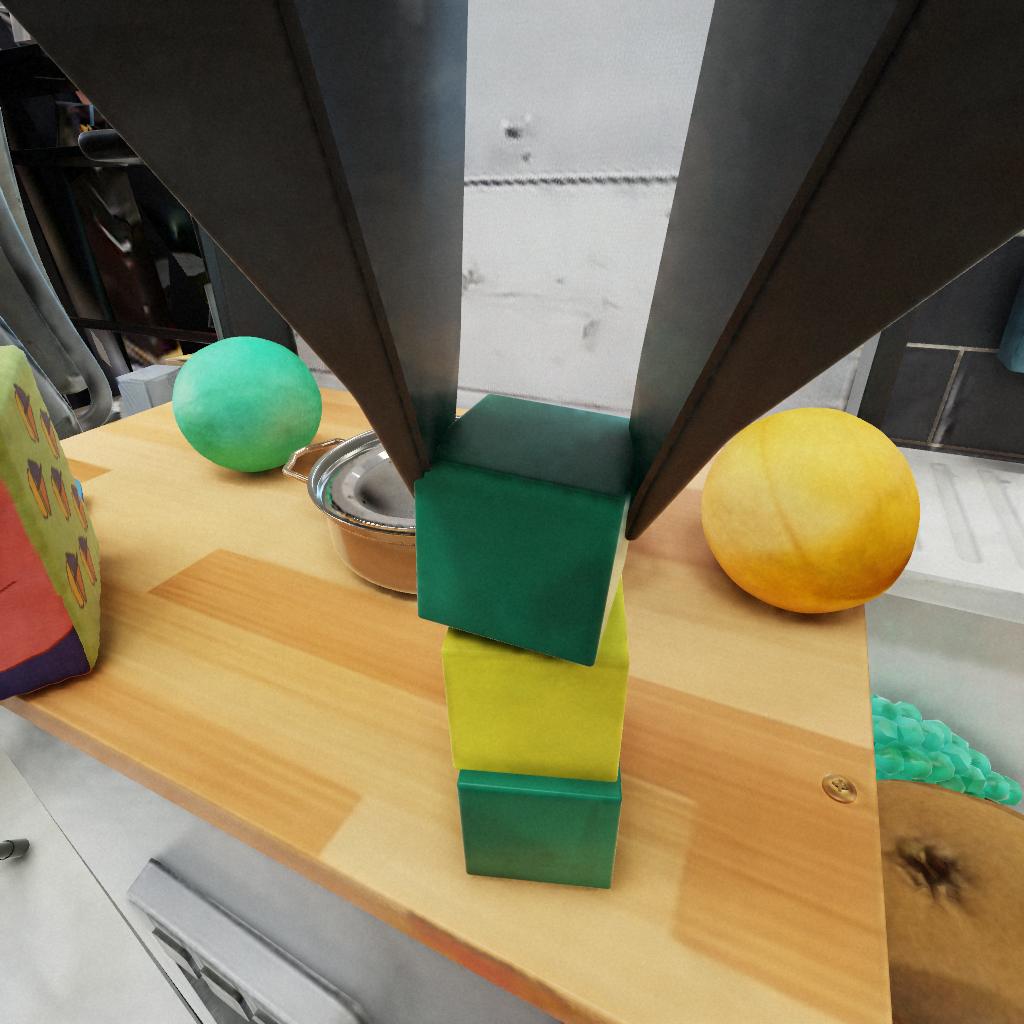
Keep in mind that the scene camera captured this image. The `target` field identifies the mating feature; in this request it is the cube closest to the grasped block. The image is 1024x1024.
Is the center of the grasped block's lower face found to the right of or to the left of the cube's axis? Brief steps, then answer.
Lower end at [528, 589], cube at [539, 596]
Gap along the axis ≈ 1.7 mm
Pushed straight on, it lands at [528, 597]
Its miss has a component of 11.0 px left
Scale that way ≈ 5.68 px/mm
Offset = 11.0 / 5.68 = 1.9 mm
Answer: left
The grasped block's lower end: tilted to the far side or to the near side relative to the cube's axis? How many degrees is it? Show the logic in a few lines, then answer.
If it were straight, the grasped block would be seen about 52° from end-on
It's seen about 52° from end-on
Its back end leans 52 - 52 = 0°
Answer: 0 degrees
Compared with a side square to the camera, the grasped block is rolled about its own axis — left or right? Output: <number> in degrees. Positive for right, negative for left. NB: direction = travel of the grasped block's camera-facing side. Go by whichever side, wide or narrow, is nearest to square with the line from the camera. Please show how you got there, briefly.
Across its lower end, its midline runs from [452, 569] to [610, 611]
Square to the camera, that would run from [446, 580] to [611, 598]
So it's rolled about 14° left
Answer: -14
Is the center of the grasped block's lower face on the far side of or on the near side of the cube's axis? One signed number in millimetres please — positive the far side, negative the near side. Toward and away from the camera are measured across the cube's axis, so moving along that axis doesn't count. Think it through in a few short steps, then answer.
Lower end at [528, 589], cube at [539, 596]
Gap along the axis ≈ 1.7 mm
Pushed straight on, it lands at [528, 597]
Its miss has a component of 0.5 px to the near side
Scale that way ≈ 3.56 px/mm
Offset = 0.5 / 3.56 = 0.1 mm
Answer: -0.1
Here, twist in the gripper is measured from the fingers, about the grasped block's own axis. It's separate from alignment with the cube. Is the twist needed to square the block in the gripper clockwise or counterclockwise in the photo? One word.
counterclockwise
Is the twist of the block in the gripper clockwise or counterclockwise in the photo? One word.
clockwise
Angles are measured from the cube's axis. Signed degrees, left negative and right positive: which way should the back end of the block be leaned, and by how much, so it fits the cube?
-5°
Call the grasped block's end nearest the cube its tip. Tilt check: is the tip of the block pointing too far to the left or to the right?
left
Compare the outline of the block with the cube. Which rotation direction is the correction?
Counterclockwise
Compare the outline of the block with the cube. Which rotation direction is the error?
Clockwise
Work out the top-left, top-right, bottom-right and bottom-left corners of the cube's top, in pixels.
[471, 546], [620, 553], [631, 663], [438, 651]
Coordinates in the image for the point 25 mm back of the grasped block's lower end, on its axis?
[541, 460]
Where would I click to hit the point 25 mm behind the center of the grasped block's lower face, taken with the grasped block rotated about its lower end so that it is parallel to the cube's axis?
[527, 459]
